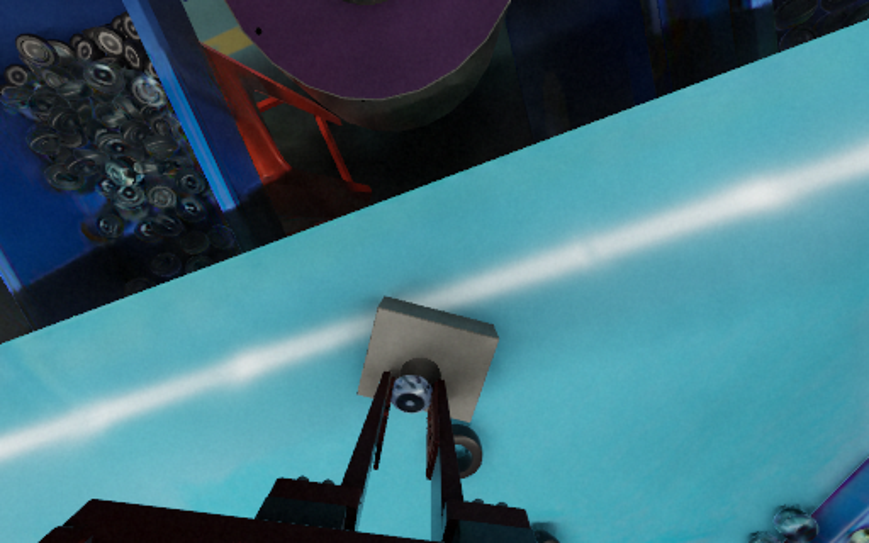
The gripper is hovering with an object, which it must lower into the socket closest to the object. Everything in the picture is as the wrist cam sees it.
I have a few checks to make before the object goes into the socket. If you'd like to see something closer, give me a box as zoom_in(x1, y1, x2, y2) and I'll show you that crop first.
zoom_in(330, 280, 500, 450)
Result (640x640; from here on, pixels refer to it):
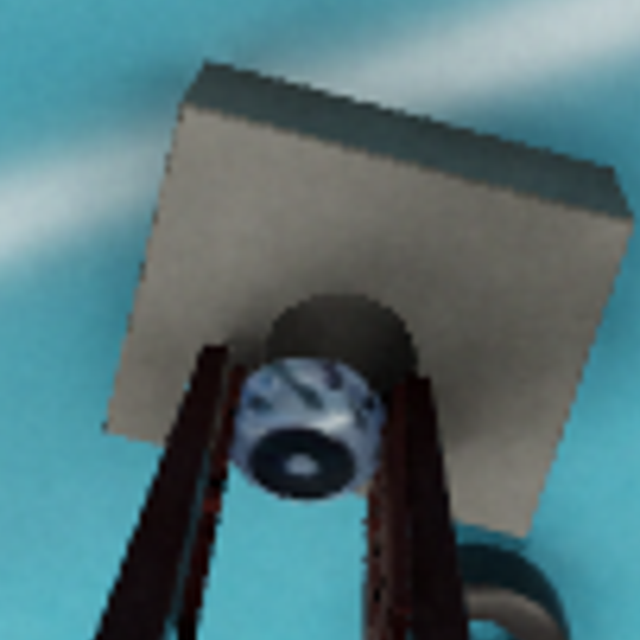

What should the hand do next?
Tilt the object's back end 16 degrees nearer to the camera, pivoting on its leading end. Move the object 3.8 mm to the right and 3.8 mm nearer to the camera. Then slide it straight in.
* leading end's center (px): [310, 397]
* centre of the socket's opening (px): [340, 362]
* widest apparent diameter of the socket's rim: 154 px
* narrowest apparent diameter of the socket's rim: 138 px
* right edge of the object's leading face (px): [375, 405]
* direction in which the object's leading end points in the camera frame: [0.04, -0.48, 0.87]
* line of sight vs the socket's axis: 32 degrees
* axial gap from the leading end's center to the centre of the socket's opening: 4.3 mm
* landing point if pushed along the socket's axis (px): [313, 381]
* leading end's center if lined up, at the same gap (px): [338, 378]
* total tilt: 16 degrees
